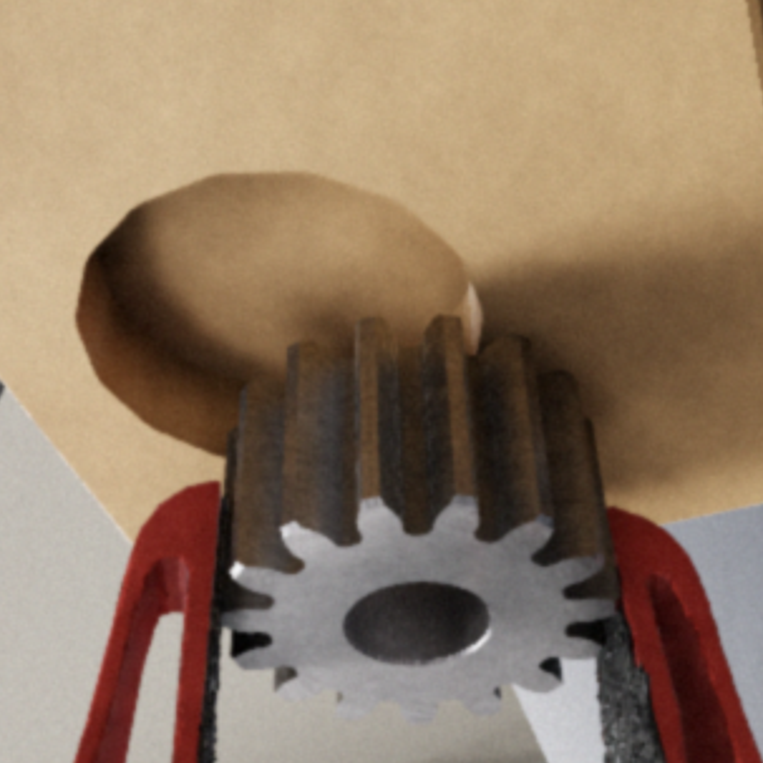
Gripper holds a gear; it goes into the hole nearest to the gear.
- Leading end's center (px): [410, 441]
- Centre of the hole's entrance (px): [280, 333]
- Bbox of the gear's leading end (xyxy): [230, 311, 591, 549]
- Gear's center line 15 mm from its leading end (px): [414, 544]
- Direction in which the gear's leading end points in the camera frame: [-0.03, -0.76, 0.65]
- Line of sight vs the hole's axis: 44 deg
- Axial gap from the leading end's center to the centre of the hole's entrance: 2.4 mm
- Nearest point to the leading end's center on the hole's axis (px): [279, 349]
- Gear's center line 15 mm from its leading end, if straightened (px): [412, 544]
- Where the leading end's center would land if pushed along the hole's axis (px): [409, 425]
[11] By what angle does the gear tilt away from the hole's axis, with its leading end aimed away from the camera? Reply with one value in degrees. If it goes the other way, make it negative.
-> 0
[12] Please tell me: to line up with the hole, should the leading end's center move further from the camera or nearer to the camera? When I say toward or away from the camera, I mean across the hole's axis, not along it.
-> Nearer
